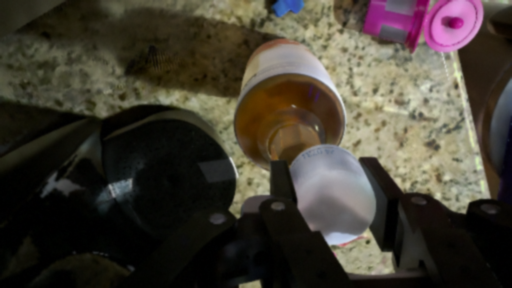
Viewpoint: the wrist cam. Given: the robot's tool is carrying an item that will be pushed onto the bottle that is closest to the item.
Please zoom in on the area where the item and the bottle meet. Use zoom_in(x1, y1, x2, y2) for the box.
zoom_in(220, 70, 380, 230)
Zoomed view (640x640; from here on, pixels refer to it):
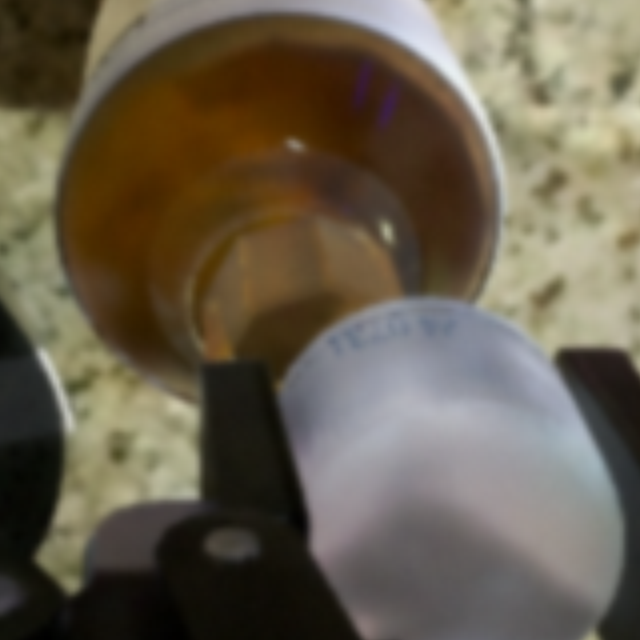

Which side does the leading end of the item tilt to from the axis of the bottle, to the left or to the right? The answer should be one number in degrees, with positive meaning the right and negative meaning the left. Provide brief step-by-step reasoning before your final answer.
Leading end at (419, 438)
20 mm back along its center line: (445, 537)
If it were straight, that would be at (449, 539)
The difference has a component of 3.0 px to the left
At about 11.3 px/mm, that's 3.0 / 11.3 = 0.3 mm
Its tail end leans asin(0.3 / 20) = 1° that way, so its leading end points to the right
=> 1

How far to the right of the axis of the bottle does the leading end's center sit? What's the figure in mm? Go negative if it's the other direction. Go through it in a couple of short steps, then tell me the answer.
Leading end at (419, 438), bottle at (319, 384)
Gap along the axis ≈ 21.4 mm
Pushed straight on, it lands at (394, 352)
Its miss has a component of 81.0 px to the right
Scale that way ≈ 8.87 px/mm
Offset = 81.0 / 8.87 = 9.1 mm
=> 9.1

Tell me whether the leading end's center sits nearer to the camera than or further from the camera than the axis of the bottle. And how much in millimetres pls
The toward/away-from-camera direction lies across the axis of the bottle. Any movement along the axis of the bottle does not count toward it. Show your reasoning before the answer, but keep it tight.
Leading end at (419, 438), bottle at (319, 384)
Gap along the axis ≈ 21.4 mm
Pushed straight on, it lands at (394, 352)
Its miss has a component of 15.0 px nearer to the camera
Scale that way ≈ 8.0 px/mm
Offset = 15.0 / 8.0 = 1.9 mm
=> Nearer, 1.9 mm
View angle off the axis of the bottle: 25°
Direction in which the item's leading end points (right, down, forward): [0.04, -0.36, 0.93]
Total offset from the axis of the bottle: 9.3 mm
